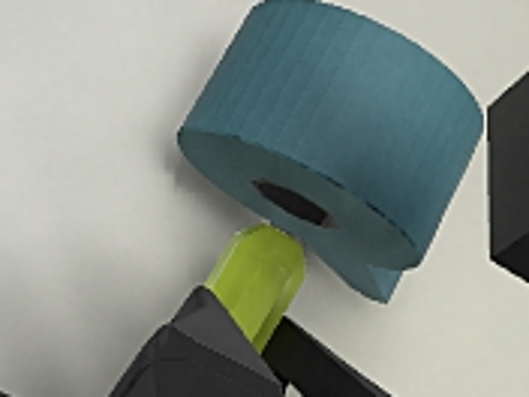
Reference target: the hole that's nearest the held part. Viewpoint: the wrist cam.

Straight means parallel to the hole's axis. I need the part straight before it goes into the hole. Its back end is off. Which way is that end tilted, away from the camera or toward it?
Away from the camera.
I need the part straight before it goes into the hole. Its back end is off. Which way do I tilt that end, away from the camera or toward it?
Toward the camera.
